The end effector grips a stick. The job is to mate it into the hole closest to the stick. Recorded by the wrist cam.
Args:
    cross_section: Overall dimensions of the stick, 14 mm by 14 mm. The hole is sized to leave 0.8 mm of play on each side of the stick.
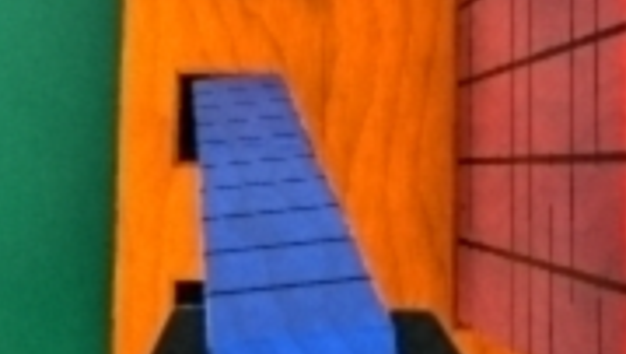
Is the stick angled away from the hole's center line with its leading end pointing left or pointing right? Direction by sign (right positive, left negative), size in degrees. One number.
-1.2

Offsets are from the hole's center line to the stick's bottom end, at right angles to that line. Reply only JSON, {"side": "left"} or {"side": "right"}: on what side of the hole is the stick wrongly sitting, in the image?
{"side": "right"}

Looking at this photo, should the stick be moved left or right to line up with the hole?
It should be moved left.

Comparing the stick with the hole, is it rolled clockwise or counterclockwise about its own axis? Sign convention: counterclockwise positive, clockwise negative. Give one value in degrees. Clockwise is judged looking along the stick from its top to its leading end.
6.8

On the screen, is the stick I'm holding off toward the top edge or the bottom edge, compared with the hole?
bottom

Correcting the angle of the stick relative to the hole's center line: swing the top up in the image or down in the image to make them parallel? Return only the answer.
Up

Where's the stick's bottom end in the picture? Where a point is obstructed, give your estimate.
(241, 120)

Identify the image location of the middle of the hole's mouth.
(222, 117)

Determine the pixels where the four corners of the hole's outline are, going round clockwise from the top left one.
(177, 70), (269, 72), (267, 165), (174, 164)

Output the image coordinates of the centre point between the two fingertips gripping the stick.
(300, 321)

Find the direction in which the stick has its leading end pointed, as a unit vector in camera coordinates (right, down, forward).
[-0.06, -0.04, 1.00]

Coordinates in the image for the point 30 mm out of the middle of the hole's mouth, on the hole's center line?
(223, 112)

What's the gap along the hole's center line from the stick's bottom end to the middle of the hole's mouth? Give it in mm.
Hard to tell from nearly end-on: about 8 to 39 mm. A look from the side would settle it.

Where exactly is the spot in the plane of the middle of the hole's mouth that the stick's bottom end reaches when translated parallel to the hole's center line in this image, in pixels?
(238, 125)

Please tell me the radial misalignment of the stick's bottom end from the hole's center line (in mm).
3.2 mm
